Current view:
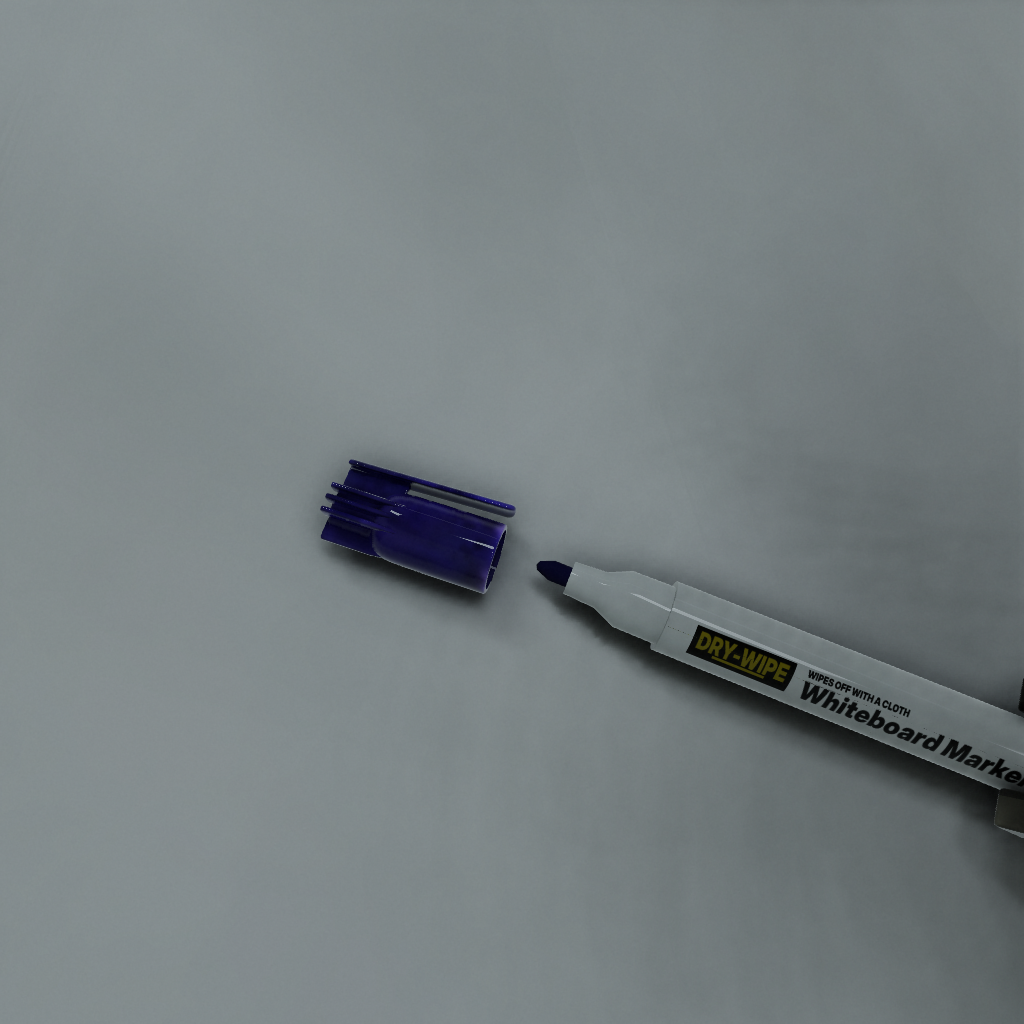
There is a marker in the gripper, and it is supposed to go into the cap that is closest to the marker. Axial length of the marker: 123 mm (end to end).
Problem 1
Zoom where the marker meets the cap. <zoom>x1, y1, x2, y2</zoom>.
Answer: <zoom>460, 450, 670, 660</zoom>
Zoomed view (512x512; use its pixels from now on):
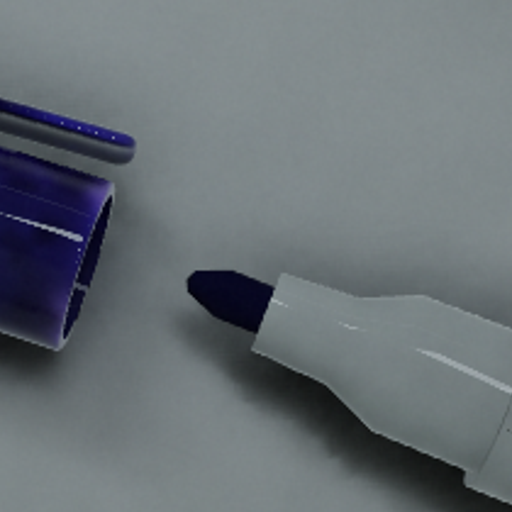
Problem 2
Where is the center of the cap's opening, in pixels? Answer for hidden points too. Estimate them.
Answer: (87, 266)
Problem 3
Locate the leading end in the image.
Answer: (186, 278)
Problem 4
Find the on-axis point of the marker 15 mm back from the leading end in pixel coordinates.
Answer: (348, 343)
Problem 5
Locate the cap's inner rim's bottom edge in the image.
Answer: (63, 339)
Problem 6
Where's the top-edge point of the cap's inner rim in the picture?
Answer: (110, 194)
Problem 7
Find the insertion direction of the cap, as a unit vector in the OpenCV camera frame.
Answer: [-0.95, -0.30, 0.10]
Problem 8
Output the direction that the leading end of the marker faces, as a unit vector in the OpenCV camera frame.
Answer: [-0.92, -0.36, 0.12]
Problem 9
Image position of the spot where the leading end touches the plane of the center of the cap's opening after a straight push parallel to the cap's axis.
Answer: (93, 248)
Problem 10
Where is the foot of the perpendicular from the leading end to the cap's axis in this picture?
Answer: (179, 297)
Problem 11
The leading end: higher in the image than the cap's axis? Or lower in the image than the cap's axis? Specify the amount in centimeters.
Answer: 0.2 cm higher
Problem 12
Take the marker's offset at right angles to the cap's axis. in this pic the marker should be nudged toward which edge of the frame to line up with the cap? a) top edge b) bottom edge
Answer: b
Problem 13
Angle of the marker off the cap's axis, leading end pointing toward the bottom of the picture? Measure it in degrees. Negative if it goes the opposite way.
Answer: -4
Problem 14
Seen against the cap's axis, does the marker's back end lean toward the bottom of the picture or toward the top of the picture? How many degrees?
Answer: 4° down
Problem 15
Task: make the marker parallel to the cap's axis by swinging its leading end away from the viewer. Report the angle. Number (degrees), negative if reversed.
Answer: -1
